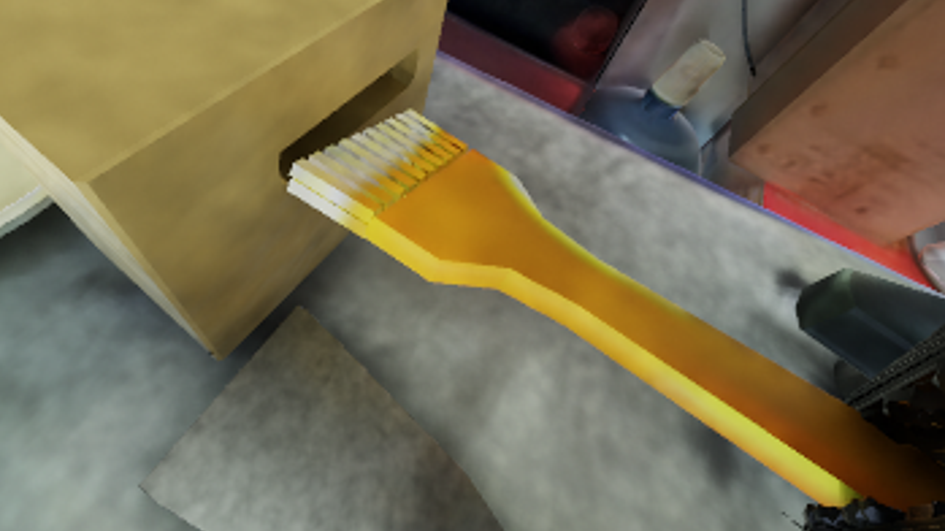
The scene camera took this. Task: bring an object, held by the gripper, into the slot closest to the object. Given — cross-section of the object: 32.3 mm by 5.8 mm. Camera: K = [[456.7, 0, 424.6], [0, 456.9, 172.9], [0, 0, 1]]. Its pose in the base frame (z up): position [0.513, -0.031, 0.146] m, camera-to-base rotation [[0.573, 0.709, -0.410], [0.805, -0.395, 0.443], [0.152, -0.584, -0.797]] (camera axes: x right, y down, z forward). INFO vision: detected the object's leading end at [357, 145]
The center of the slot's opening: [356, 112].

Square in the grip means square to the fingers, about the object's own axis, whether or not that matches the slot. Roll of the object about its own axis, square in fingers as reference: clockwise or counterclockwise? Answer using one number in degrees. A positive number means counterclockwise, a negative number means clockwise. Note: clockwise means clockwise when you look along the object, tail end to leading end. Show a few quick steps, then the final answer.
Across its leading end, its midline runs from [353, 158] to [360, 131]
Square in the fingers, that would run from [357, 155] to [356, 134]
So it's rolled about 23° clockwise
Final answer: -23
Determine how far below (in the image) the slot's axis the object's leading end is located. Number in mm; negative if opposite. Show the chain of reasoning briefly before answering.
Leading end at [357, 145], slot at [356, 112]
Gap along the axis ≈ 3.8 mm
Pushed straight in, it lands at [340, 134]
Its miss has a component of 26.8 px down in the image
Scale that way ≈ 5.7 px/mm
Offset = 26.8 / 5.7 = 4.7 mm
Final answer: 4.7
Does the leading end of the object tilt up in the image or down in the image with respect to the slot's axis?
down
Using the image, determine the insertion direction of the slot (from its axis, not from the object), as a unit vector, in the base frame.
[-0.95, -0.32, 0.00]
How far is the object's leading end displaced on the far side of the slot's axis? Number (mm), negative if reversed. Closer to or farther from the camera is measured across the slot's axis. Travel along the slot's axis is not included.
-0.5
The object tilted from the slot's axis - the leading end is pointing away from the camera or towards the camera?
away
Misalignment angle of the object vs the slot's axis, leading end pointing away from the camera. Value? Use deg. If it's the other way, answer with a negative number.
3
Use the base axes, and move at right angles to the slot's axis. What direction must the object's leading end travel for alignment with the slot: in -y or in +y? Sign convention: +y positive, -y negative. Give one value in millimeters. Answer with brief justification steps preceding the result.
Move down in the image ≈ -4.7 mm, along [0.26, -0.78, -0.57]
Move away from the camera ≈ 0.5 mm, along [-0.18, 0.54, -0.82]
y: -4.7 × -0.78 + 0.5 × 0.54 = 3.9 mm
Final answer: 3.9
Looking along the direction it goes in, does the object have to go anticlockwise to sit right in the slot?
Yes
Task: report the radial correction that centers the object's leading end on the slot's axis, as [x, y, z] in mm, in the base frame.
[-1.3, 3.9, 2.2]
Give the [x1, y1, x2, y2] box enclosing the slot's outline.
[279, 48, 418, 184]
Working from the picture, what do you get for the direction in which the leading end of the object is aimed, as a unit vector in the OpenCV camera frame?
[-0.81, -0.51, 0.30]
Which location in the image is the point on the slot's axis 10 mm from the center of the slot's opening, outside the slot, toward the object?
[401, 142]
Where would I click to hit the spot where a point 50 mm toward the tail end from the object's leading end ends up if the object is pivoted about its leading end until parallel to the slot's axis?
[618, 327]
